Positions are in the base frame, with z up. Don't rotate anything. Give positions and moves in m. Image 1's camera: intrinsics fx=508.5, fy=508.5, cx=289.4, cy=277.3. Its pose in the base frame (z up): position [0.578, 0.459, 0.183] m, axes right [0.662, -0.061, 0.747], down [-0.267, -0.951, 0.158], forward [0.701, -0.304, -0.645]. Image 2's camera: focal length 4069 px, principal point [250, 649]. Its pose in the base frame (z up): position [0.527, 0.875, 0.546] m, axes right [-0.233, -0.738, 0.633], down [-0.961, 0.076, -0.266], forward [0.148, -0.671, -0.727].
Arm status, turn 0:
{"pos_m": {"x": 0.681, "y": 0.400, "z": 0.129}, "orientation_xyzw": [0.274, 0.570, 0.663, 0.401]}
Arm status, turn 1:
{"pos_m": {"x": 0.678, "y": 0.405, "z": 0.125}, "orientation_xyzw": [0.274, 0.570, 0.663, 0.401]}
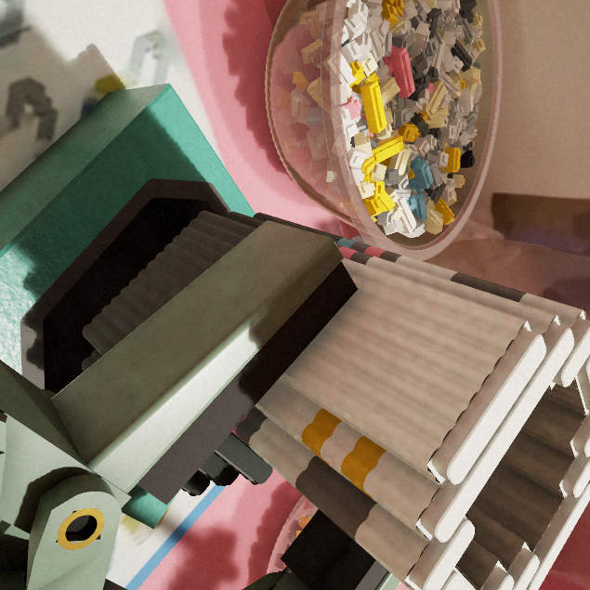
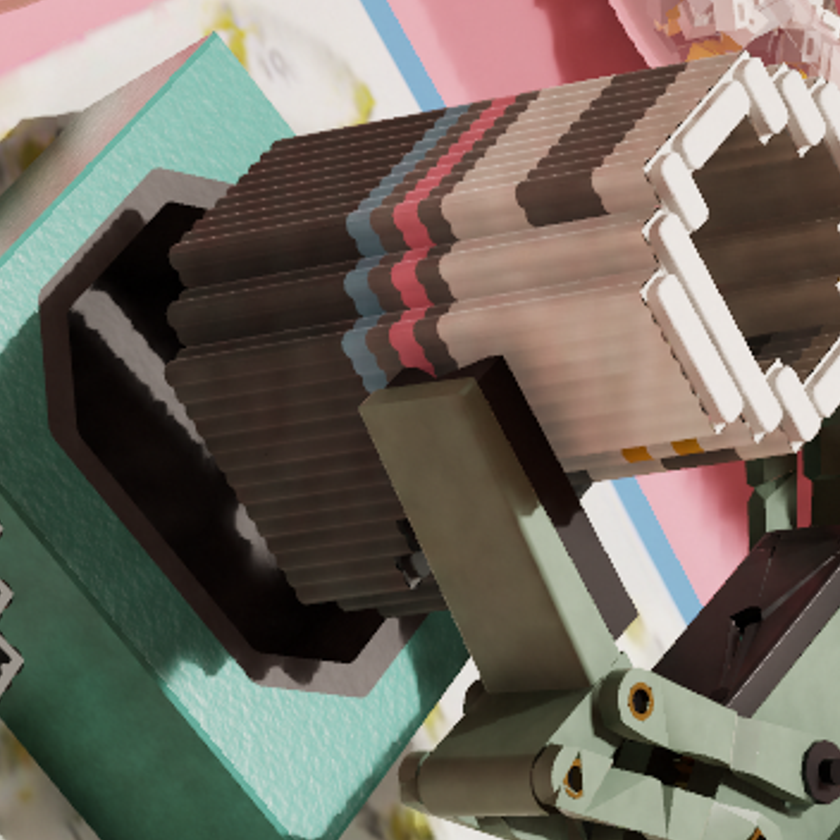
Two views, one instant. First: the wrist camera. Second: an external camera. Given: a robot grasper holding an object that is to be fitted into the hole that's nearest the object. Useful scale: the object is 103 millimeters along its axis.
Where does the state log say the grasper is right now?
{"x": 0.678, "y": 0.405, "z": 0.125}
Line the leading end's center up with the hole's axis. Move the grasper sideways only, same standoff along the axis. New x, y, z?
{"x": 0.675, "y": 0.407, "z": 0.125}
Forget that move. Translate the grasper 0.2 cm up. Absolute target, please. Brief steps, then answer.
Now at {"x": 0.678, "y": 0.405, "z": 0.125}
Move by {"x": 0.000, "y": 0.000, "z": 0.002}
x: 0.678 + 0.000 = 0.678
y: 0.405 + 0.000 = 0.405
z: 0.125 + 0.002 = 0.127
=> {"x": 0.678, "y": 0.405, "z": 0.127}
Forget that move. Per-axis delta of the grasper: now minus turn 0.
{"x": -0.003, "y": 0.005, "z": -0.004}
